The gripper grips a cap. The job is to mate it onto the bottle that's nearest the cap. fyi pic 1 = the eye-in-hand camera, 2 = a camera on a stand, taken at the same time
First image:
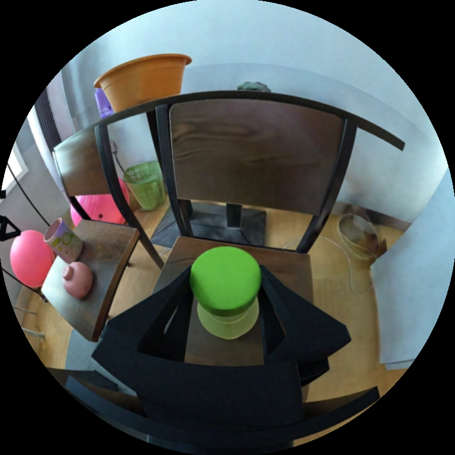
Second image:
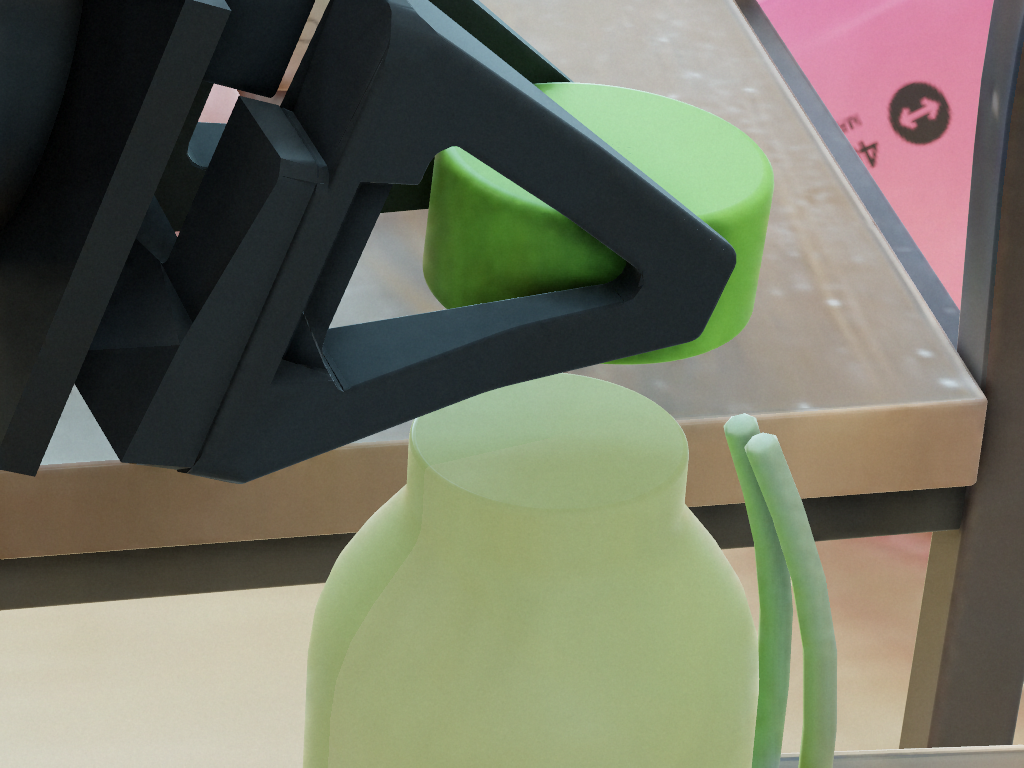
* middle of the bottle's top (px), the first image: (227, 300)
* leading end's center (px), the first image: (226, 287)
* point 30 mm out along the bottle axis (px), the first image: (226, 290)
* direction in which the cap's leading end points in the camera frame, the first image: [0.02, 0.70, 0.72]
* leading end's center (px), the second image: (587, 286)
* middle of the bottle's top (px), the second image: (549, 437)
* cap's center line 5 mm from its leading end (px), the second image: (592, 256)
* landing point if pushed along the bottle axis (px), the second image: (577, 431)
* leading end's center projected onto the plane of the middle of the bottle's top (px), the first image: (226, 295)
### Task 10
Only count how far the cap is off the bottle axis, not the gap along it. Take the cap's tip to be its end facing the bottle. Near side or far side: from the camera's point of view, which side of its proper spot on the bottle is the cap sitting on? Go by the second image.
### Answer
Far side
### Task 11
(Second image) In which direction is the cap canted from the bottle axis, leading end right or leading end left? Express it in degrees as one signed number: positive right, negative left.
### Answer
-3.8
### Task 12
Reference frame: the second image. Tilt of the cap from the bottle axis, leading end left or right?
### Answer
left
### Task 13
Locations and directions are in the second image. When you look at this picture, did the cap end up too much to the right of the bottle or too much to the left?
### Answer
right
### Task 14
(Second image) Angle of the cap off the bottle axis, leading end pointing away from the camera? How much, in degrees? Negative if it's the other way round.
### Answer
-1.3
